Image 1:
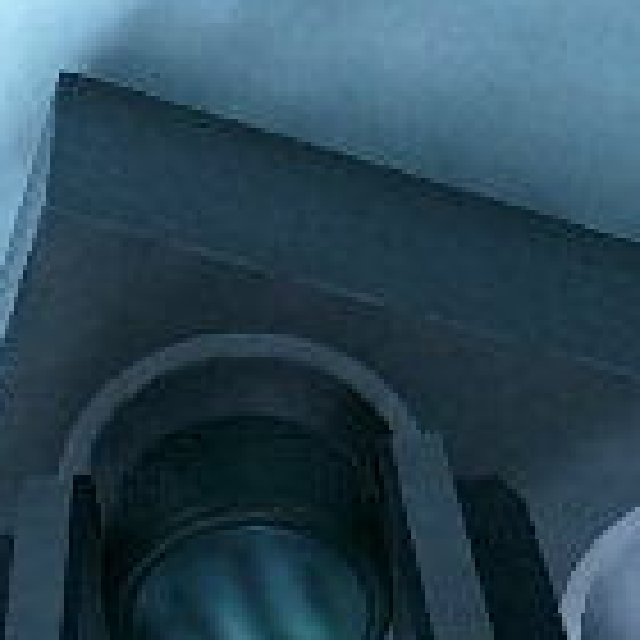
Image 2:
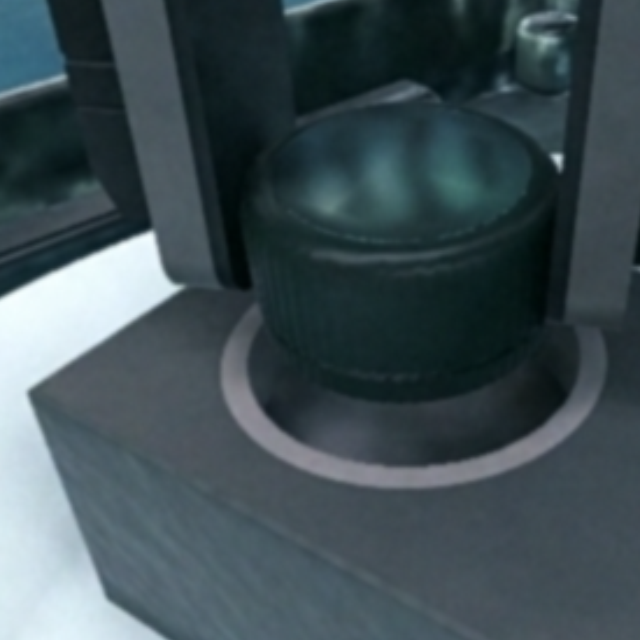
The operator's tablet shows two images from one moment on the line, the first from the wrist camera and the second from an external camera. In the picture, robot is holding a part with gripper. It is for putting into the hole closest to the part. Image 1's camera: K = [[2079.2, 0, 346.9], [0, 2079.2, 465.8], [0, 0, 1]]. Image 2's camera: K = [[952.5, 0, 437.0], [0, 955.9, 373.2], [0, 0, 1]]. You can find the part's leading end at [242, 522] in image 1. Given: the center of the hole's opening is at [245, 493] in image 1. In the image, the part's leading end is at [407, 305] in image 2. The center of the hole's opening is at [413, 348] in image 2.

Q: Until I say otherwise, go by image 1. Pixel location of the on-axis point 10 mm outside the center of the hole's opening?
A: [248, 547]
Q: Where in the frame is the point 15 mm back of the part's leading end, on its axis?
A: [249, 615]
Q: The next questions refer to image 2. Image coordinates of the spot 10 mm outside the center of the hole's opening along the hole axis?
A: [409, 267]
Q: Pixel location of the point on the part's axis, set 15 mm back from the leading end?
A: [401, 174]
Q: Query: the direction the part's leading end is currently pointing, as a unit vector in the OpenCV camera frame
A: [0.01, 0.74, 0.68]
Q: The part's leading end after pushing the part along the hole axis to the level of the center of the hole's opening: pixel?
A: [409, 348]
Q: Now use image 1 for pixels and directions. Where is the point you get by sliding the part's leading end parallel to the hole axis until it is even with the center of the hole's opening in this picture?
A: [241, 493]
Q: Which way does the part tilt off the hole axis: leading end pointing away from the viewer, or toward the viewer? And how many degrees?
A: toward, 3.0°
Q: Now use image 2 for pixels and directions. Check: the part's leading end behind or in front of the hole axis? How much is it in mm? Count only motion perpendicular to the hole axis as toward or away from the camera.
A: behind, 0.1 mm
